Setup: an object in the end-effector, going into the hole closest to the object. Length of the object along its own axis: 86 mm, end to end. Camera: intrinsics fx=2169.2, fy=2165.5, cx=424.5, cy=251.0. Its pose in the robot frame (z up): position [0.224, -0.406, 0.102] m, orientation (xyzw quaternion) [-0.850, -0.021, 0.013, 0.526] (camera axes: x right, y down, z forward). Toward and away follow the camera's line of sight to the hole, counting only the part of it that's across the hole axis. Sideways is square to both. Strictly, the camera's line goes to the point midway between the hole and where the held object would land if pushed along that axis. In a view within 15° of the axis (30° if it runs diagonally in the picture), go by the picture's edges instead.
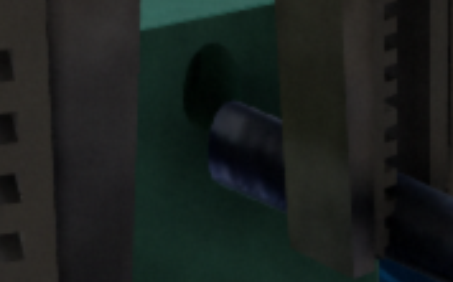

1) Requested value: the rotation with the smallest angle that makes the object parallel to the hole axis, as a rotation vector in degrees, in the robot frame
[0, 0, -12]

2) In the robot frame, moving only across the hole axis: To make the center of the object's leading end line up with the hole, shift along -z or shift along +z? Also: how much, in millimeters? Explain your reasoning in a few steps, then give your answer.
Move toward the bottom of the picture ≈ -4.9 mm, along [-0.56, -0.40, -0.73]
Move to the far side ≈ -2.1 mm, along [0.60, 0.42, -0.68]
z: -4.9 × -0.73 + -2.1 × -0.68 = 5.0 mm
=> +z, 5.0 mm

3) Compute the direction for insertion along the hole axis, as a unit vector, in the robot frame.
[-0.58, 0.82, 0.00]

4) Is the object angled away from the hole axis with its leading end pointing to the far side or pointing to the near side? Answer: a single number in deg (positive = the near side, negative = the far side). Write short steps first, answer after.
If it were straight, the object would be seen about 35° from end-on
It's seen about 44° from end-on
Its tail end leans 44 - 35 = 9° to the far side, so its leading end points to the near side
=> 9

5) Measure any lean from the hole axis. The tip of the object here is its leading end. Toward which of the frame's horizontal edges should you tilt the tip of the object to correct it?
Toward the top edge

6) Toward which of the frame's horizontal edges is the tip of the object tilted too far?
Toward the bottom edge

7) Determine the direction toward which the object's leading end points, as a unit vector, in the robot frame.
[-0.73, 0.68, 0.00]
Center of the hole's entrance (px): (212, 86)
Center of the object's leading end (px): (228, 141)
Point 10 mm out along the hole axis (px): (246, 110)
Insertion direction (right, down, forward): [-0.54, -0.38, 0.75]
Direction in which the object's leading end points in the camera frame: [-0.70, -0.32, 0.64]
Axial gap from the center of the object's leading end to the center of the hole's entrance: 7.8 mm
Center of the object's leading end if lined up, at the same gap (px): (238, 105)
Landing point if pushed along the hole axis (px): (202, 122)
